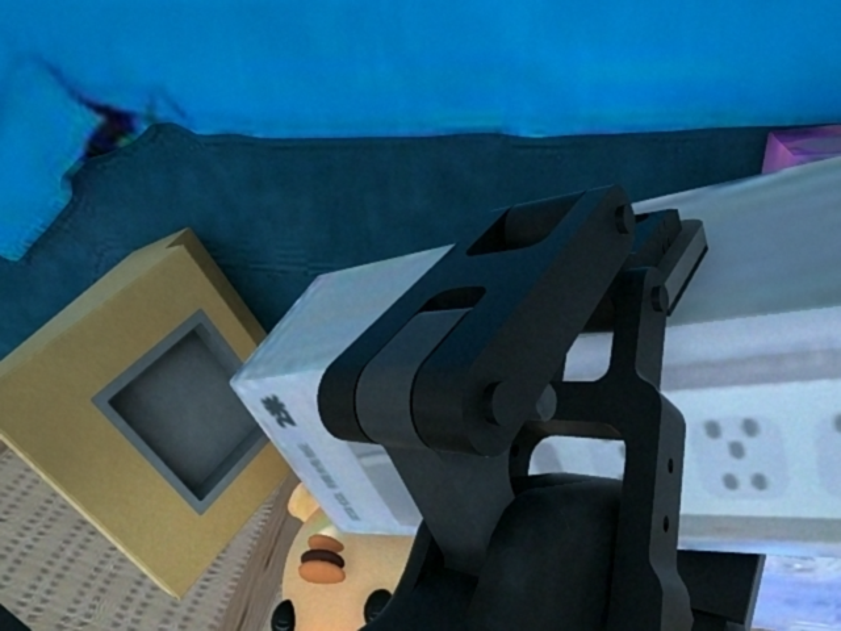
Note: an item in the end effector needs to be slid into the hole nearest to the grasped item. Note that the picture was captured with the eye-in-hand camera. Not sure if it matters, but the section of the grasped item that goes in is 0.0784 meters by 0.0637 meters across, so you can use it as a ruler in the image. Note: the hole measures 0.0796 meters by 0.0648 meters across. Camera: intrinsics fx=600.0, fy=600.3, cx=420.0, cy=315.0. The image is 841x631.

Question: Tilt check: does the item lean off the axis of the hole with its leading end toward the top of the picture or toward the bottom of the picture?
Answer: down

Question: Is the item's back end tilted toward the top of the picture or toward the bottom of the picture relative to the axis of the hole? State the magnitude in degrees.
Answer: 10° up

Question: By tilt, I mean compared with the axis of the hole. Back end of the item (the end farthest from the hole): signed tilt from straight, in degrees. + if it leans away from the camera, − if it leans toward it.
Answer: 11°

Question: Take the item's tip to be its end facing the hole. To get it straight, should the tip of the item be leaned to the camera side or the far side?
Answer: Lean it 11° to the far side.

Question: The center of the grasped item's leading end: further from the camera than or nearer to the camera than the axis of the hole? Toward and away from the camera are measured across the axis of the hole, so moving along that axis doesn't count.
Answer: nearer
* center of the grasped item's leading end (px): (327, 401)
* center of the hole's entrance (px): (200, 411)
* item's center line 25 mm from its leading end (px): (379, 397)
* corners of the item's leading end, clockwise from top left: (316, 275), (398, 414), (338, 533), (225, 382)
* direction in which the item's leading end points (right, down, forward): [-0.85, 0.14, 0.51]
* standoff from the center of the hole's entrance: 138.6 mm
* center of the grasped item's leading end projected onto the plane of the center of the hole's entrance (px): (172, 382)
